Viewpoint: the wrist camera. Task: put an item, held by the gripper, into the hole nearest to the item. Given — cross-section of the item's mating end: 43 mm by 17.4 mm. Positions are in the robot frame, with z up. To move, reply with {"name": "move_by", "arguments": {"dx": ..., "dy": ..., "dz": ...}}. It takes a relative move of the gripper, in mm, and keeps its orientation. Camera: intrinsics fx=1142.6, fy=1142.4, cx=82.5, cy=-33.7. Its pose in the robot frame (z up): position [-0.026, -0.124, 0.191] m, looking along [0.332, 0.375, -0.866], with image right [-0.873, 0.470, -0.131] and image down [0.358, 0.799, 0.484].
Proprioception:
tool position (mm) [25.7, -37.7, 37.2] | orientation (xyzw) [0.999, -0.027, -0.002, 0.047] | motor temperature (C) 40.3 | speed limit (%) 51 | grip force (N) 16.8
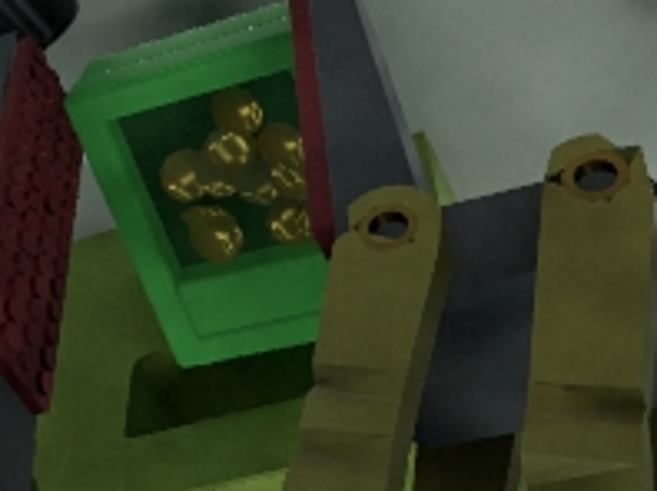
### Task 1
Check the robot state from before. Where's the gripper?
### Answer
[25.7, -37.7, 37.2]
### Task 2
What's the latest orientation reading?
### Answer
[0.999, -0.027, -0.002, 0.047]
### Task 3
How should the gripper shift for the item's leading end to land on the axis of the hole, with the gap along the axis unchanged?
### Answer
{"name": "move_by", "arguments": {"dx": 12.5, "dy": 0.0, "dz": 5.3}}
